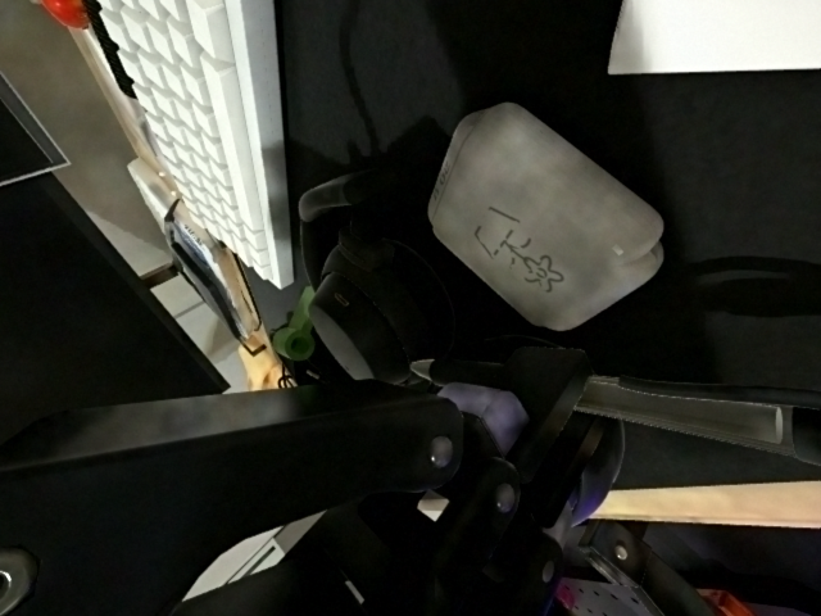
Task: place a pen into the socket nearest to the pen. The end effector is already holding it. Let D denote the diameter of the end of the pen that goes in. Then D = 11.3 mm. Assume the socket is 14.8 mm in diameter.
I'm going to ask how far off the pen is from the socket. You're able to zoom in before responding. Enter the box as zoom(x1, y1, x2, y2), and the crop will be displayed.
zoom(230, 230, 510, 510)
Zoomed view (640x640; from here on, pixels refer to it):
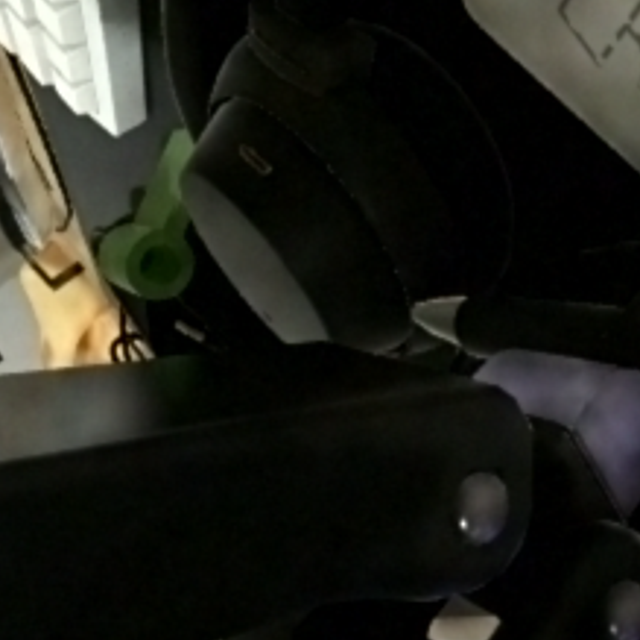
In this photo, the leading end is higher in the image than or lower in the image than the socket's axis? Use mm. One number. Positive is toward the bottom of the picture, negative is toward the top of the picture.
-6.5
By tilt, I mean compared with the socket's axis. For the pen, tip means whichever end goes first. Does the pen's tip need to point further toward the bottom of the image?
No
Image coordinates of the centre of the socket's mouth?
(161, 265)
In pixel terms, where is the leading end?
(419, 312)
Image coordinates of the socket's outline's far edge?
(180, 270)
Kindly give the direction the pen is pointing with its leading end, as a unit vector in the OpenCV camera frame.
[-0.58, 0.04, 0.81]
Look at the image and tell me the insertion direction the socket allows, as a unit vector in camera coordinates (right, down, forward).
[-0.58, -0.01, 0.82]
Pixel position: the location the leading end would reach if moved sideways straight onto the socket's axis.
(413, 346)
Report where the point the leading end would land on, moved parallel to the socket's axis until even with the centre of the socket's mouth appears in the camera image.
(165, 247)
